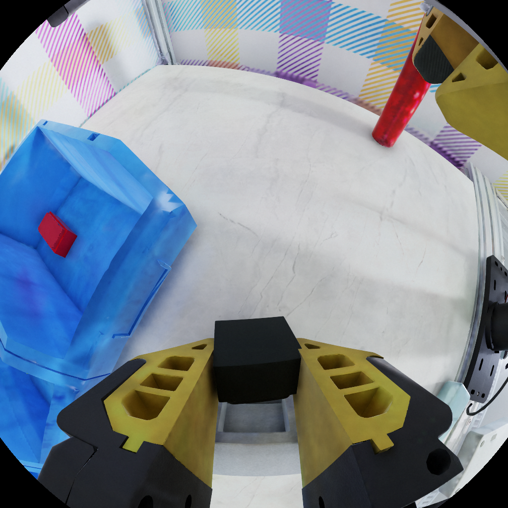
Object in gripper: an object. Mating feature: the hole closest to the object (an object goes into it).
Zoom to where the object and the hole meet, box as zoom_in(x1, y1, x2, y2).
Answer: zoom_in(170, 310, 340, 480)
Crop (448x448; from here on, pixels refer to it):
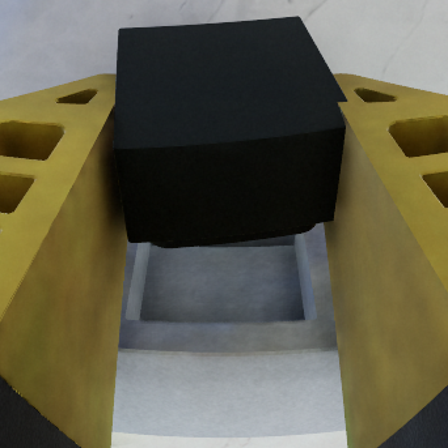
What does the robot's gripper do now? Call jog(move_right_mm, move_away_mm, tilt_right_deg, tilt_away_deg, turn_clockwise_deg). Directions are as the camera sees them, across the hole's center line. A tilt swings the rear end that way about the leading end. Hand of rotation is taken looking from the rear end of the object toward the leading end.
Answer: jog(-0.7, 1.9, 0, 4, 8)
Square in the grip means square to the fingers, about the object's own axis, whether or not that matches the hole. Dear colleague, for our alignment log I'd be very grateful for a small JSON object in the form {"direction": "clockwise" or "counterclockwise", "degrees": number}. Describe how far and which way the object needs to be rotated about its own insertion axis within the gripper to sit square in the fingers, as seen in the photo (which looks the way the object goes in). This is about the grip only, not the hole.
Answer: {"direction": "clockwise", "degrees": 8}
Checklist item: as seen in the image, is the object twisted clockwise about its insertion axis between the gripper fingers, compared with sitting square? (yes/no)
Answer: No
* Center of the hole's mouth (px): [221, 258]
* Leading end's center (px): [224, 186]
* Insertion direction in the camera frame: [0.01, 0.99, 0.14]
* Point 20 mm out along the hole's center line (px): [220, 185]
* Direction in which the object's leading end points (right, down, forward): [0.01, 0.98, 0.20]
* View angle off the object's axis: 45 deg
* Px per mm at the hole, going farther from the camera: 3.6
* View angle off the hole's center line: 41 deg
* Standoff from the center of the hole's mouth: 21.5 mm
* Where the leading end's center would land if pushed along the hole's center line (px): [225, 265]
